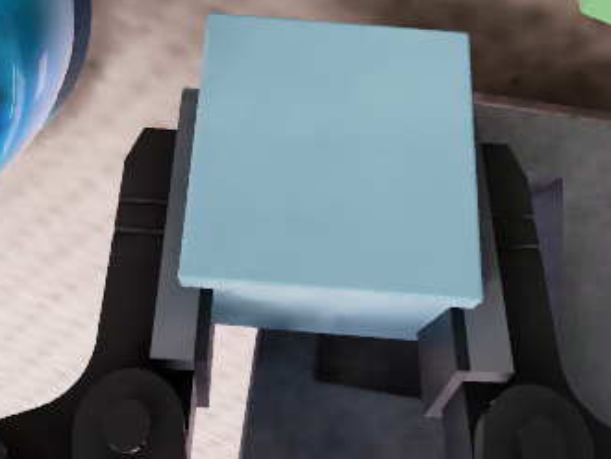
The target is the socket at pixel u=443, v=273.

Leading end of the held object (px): (313, 215)
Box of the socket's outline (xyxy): [311, 142, 563, 423]
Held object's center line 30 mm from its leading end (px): (334, 161)
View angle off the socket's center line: 13°
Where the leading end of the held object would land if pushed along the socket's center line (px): (312, 219)
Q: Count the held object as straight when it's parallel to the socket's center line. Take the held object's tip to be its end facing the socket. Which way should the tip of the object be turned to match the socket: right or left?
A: Right
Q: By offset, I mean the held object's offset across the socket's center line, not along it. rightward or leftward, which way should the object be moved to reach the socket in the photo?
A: rightward
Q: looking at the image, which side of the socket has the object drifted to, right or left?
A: left
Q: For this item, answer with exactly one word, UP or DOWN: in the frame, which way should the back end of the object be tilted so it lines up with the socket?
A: DOWN
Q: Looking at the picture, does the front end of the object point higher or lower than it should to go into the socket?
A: lower
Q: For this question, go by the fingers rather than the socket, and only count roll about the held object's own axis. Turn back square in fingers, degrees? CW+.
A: -2°
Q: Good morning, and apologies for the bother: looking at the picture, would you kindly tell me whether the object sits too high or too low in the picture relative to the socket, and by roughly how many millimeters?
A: Too high, by 8.2 mm
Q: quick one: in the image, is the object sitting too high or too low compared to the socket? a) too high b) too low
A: a
